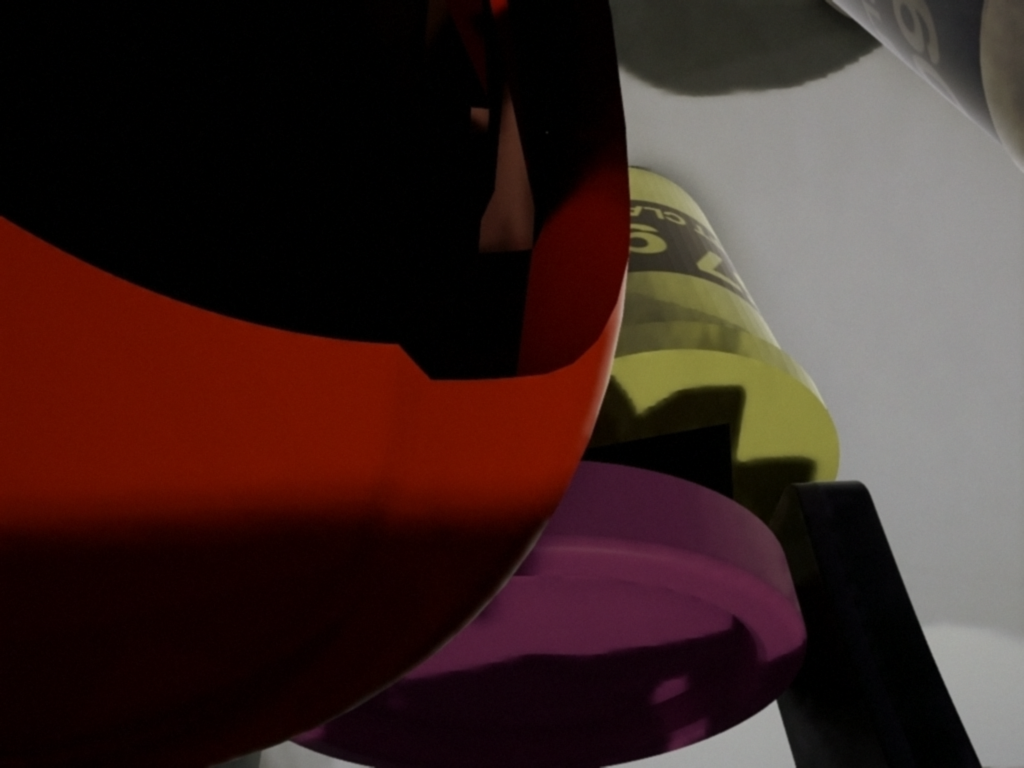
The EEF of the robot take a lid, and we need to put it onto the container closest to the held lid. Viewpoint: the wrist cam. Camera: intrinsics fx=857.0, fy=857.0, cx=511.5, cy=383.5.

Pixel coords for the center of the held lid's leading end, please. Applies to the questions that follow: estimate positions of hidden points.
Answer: [517, 615]
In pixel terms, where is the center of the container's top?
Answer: [652, 492]
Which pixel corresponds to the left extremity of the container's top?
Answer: [470, 519]
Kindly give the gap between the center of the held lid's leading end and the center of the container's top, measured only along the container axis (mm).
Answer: 23.3 mm
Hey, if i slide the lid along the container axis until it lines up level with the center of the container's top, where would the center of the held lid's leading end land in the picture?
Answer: [505, 441]
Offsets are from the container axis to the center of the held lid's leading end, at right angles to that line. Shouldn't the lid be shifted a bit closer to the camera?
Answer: No
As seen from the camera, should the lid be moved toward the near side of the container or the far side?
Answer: far
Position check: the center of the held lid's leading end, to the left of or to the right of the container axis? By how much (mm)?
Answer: Left, 16.4 mm
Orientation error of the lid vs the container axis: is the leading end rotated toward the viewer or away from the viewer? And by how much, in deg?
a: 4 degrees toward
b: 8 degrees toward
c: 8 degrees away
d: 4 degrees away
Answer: b
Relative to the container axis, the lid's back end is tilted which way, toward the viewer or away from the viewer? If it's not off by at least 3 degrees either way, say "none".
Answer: Away
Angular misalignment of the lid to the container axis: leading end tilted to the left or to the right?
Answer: Right
